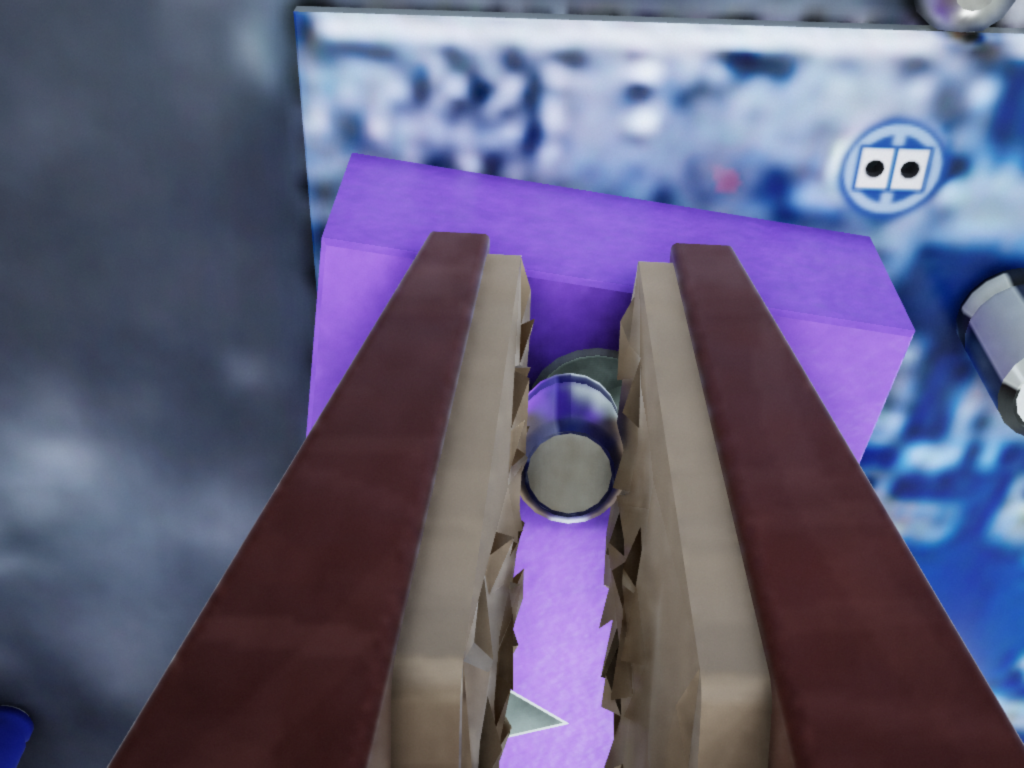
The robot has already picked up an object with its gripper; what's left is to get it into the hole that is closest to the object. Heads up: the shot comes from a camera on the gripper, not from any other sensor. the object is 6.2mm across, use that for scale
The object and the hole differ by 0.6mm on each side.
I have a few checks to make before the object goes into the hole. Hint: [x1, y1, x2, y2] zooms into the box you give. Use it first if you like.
[400, 190, 800, 590]
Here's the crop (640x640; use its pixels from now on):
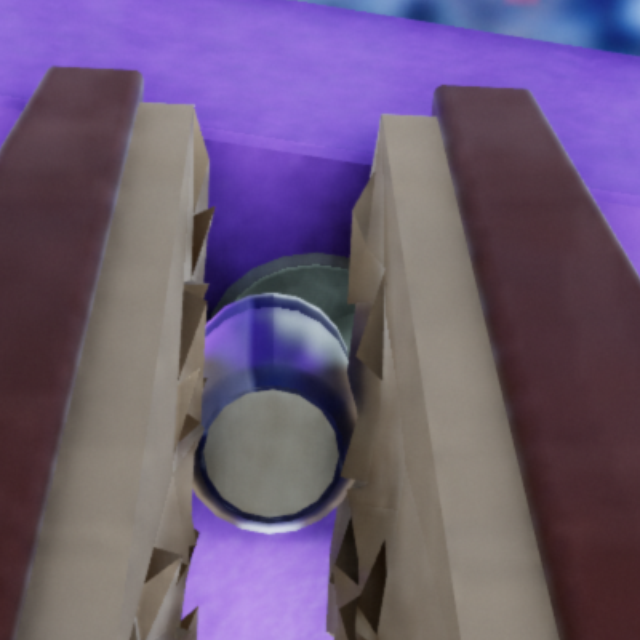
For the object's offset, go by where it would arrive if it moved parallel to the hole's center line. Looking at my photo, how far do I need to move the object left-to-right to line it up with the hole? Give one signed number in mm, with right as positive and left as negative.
+2 mm
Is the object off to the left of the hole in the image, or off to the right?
It's off to the left.
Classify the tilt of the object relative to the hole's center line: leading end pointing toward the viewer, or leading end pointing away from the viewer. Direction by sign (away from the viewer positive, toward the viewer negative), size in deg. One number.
20
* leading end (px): [270, 365]
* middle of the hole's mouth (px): [312, 341]
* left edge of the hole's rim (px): [220, 344]
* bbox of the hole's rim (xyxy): [220, 264, 403, 414]
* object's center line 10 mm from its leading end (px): [271, 445]
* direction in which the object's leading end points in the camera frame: [0.05, -0.25, 0.97]
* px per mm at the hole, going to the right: 24.7
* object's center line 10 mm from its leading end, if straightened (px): [273, 530]
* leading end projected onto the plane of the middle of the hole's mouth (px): [270, 346]
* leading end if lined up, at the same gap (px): [313, 360]
